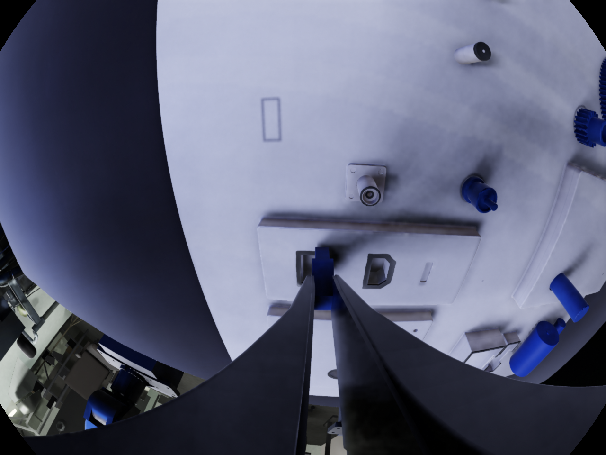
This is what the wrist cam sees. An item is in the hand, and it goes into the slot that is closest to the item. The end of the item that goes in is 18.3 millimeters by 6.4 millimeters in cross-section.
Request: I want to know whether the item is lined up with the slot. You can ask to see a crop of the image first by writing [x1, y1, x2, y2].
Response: [260, 190, 390, 320]
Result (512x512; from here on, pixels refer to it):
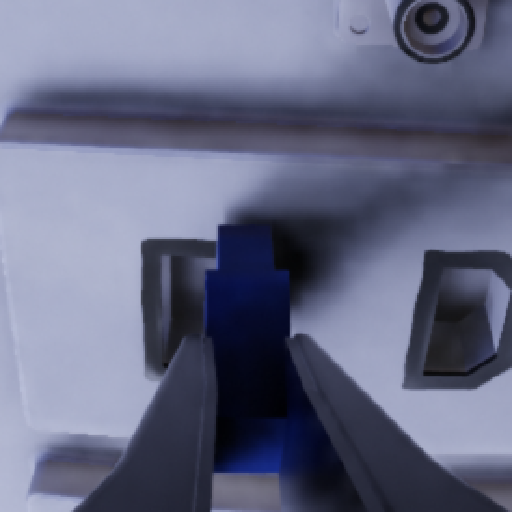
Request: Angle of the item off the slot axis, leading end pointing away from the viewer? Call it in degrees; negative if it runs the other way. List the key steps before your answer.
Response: If it were straight, the item would be seen about 38° from end-on
It's seen about 42° from end-on
Its rear end leans 42 - 38 = 4° away from the viewer, so its leading end points toward the viewer
Answer: -4
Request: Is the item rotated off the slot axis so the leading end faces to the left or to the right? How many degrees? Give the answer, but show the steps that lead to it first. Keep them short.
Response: Leading end at (241, 281)
20 mm back along its center line: (245, 403)
If it were straight, that would be at (231, 392)
The difference has a component of 15.8 px to the right
At about 9.1 px/mm, that's 15.8 / 9.1 = 1.7 mm
Its rear end leans asin(1.7 / 20) = 5° that way, so its leading end points to the left
Answer: 5 degrees left
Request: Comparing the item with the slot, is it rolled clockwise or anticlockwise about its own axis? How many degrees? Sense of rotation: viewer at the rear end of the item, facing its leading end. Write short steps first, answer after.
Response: Across its leading end, its midline runs from (215, 281) to (266, 281)
Matched to the slot, that would run from (215, 281) to (266, 281)
So it's rolled about 0°
Answer: 0 degrees
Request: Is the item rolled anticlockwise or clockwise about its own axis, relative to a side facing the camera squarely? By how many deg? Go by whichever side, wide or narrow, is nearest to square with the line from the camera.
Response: 4 degrees clockwise
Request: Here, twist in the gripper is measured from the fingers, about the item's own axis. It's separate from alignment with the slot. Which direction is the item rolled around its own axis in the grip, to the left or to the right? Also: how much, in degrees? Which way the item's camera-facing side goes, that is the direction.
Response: 0 degrees
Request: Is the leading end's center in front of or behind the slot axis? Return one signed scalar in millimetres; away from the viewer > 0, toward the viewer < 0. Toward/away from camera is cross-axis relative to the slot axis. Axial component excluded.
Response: -7.6
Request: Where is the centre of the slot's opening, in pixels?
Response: (188, 315)
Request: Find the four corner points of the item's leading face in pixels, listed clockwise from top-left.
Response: (217, 224), (270, 225), (263, 333), (214, 332)
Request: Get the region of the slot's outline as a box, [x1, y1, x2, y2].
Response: [159, 254, 219, 371]
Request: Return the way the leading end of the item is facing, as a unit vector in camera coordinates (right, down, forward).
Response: [0.03, -0.56, 0.83]
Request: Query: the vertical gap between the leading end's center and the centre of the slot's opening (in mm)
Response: 1.1
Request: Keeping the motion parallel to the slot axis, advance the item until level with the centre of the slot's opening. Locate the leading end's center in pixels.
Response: (241, 276)
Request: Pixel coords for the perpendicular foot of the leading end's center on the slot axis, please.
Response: (188, 321)
